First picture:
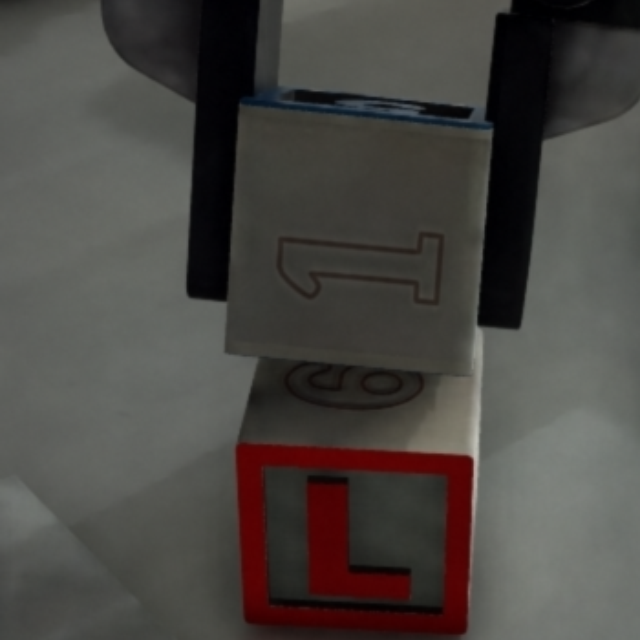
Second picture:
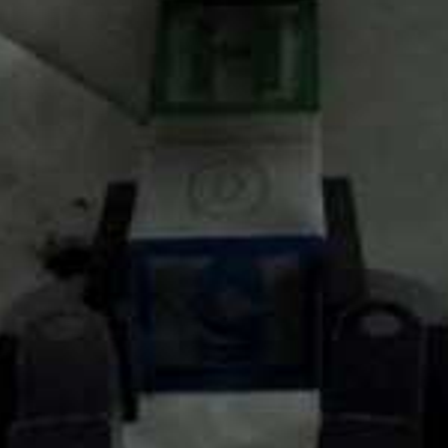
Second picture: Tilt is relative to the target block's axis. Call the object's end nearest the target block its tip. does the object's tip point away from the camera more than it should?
yes
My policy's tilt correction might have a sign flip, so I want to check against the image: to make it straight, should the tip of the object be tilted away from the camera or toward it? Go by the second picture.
The tip should be tilted toward the camera.
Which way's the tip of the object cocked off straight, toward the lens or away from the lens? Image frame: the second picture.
Away
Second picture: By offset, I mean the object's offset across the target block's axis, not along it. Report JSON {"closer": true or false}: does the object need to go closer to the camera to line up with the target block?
{"closer": true}
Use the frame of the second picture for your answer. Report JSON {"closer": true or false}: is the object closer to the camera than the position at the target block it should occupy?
{"closer": false}
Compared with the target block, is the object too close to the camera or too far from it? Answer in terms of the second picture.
Too far
